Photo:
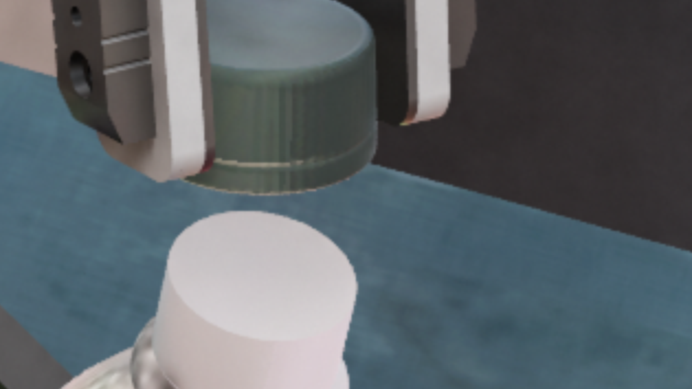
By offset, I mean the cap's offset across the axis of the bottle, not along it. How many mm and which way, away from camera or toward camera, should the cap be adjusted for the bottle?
2 mm away from the camera.
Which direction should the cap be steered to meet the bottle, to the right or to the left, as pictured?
It should be steered to the right.
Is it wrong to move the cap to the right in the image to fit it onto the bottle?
No
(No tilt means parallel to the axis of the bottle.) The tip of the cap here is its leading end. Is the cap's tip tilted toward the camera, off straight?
Yes.
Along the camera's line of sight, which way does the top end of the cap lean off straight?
Away from the camera
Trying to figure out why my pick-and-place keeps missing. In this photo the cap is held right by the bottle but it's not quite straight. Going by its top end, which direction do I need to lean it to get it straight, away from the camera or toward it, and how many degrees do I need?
Toward the camera, 13.6°
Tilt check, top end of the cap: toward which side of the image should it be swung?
Right
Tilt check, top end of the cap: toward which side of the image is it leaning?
Left
